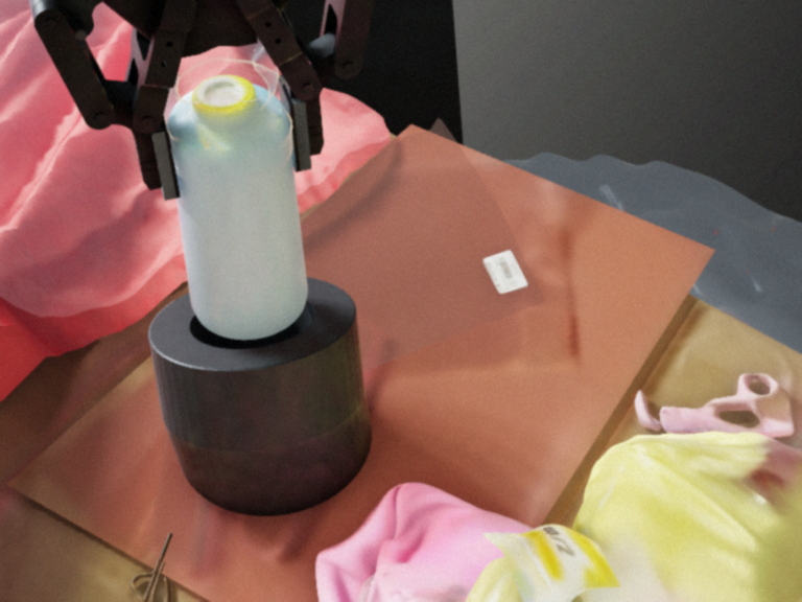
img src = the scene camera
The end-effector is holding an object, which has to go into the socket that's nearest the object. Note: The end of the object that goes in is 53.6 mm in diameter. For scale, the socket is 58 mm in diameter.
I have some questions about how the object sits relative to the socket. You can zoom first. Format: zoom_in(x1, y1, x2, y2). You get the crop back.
zoom_in(0, 0, 490, 490)
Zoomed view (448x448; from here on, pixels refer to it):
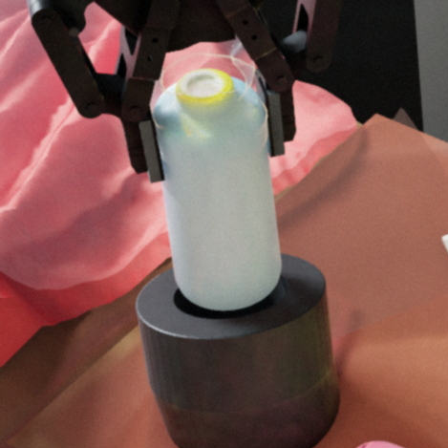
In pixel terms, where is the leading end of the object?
(228, 275)
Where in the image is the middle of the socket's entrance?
(230, 291)
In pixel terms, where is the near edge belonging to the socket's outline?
(234, 317)
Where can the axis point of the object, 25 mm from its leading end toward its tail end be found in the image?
(224, 239)
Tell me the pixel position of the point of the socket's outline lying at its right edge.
(287, 283)
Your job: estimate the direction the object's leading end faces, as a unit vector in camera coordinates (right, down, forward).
[0.03, 0.71, 0.70]
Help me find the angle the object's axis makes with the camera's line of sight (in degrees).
46.0
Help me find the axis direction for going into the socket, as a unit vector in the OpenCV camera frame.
[0.08, 0.89, 0.44]
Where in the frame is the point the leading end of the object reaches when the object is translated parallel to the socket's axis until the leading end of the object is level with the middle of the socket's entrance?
(231, 291)
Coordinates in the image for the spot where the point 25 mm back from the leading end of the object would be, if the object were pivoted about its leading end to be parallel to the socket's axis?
(222, 230)
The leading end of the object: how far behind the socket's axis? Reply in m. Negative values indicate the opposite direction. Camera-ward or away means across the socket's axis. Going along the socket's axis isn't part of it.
0.0000
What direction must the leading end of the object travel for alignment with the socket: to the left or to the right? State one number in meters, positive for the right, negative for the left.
-0.0002
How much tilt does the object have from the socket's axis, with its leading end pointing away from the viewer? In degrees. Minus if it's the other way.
18.2
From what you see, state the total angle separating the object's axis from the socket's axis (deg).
18.2
